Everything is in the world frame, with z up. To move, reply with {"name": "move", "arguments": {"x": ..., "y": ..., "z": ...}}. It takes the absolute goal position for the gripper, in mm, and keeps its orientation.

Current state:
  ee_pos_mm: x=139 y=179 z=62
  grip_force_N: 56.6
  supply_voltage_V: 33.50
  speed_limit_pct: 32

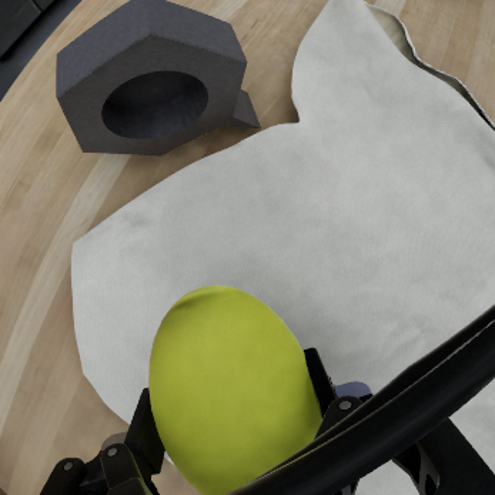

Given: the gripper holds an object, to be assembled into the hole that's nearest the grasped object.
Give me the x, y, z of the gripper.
x=139 y=179 z=62
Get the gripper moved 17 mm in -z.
{"name": "move", "arguments": {"x": 139, "y": 179, "z": 45}}
